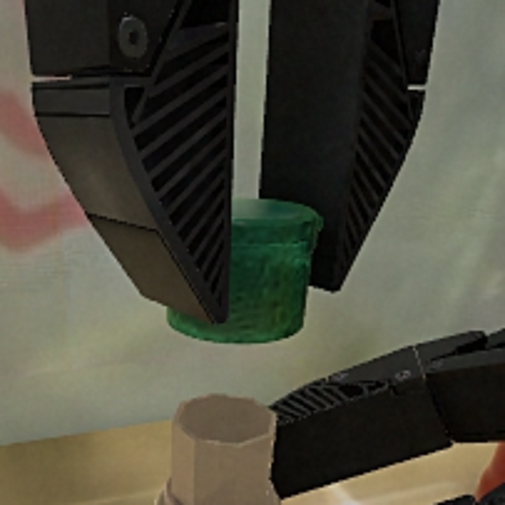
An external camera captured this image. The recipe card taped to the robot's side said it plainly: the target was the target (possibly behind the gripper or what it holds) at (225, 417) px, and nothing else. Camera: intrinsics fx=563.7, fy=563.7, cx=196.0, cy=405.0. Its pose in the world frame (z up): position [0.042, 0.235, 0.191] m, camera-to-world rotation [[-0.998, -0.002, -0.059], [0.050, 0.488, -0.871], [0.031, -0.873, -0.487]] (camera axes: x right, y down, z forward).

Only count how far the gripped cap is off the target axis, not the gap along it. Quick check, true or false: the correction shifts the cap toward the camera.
True

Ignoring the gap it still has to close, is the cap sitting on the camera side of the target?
No

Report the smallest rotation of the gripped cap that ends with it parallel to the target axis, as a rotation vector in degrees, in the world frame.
[-1, -1, 0]

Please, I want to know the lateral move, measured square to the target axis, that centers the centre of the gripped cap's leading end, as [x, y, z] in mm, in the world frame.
[1.1, 3.8, 0.0]

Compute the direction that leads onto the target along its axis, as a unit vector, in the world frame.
[0.00, 0.00, -1.00]

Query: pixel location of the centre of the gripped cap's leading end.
(234, 319)

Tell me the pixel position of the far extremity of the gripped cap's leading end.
(235, 299)

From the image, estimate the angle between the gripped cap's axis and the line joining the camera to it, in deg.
71°

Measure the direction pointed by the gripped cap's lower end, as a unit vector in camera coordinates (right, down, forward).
[-0.02, 0.88, 0.47]

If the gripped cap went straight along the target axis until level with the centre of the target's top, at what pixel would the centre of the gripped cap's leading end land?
(228, 410)

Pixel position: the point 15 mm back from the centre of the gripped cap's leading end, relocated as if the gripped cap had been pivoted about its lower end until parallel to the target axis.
(238, 258)
